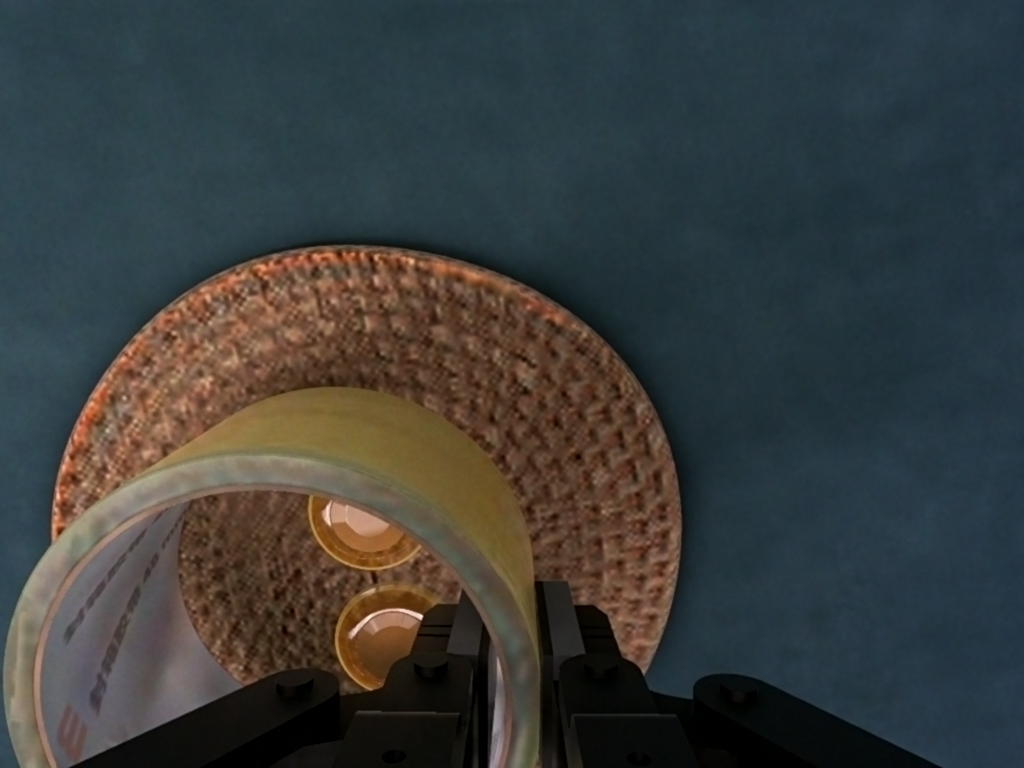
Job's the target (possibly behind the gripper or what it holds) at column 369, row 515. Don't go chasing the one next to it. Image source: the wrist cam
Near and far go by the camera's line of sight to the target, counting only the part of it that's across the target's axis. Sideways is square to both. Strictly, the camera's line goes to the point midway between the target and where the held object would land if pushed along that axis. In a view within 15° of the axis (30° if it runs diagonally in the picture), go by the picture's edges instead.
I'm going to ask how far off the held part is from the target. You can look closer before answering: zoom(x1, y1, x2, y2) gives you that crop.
zoom(90, 208, 650, 768)
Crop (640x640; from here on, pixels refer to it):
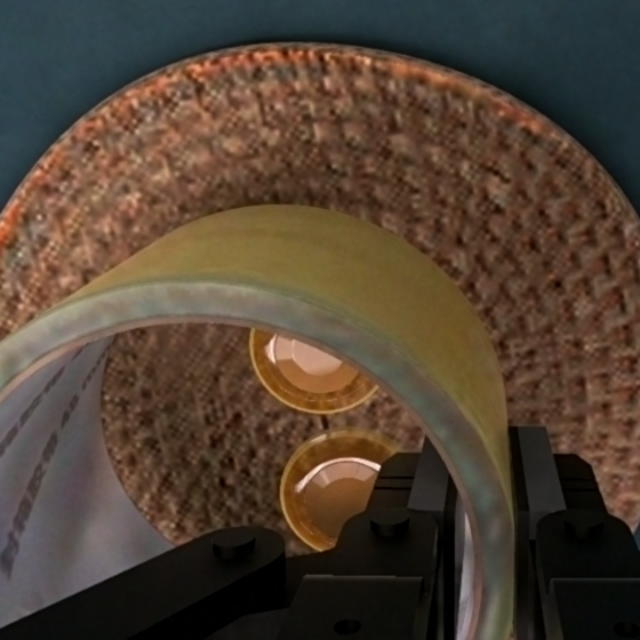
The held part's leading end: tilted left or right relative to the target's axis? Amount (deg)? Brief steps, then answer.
Leading end at (289, 417)
30 mm back along its center line: (250, 494)
If it were straight, that would be at (254, 491)
The difference has a component of 2.3 px left
At about 5.87 px/mm, that's 2.3 / 5.87 = 0.4 mm
Its tail end leans asin(0.4 / 30) = 1° that way, so its leading end points right
=> 1° right
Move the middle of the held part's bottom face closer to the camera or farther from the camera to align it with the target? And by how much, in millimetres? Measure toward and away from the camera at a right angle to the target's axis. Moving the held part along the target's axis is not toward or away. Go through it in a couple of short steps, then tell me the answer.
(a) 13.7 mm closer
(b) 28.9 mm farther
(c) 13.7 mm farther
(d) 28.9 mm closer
Leading end at (289, 417), target at (318, 351)
Gap along the axis ≈ 4.6 mm
Pushed straight on, it lands at (293, 408)
Its miss has a component of 61.8 px farther from the camera
Scale that way ≈ 4.52 px/mm
Offset = 61.8 / 4.52 = 13.7 mm
=> a
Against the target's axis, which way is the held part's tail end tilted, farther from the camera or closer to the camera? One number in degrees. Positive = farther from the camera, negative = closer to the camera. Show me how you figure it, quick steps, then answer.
Leading end at (289, 417)
30 mm back along its center line: (250, 494)
If it were straight, that would be at (254, 491)
The difference has a component of 3.3 px farther from the camera
At about 5.4 px/mm, that's 3.3 / 5.4 = 0.6 mm
Its tail end leans asin(0.6 / 30) = 1° that way, so its leading end points closer to the camera
=> +1
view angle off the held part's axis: 28°
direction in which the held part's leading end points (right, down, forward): [0.00, -0.19, 0.98]
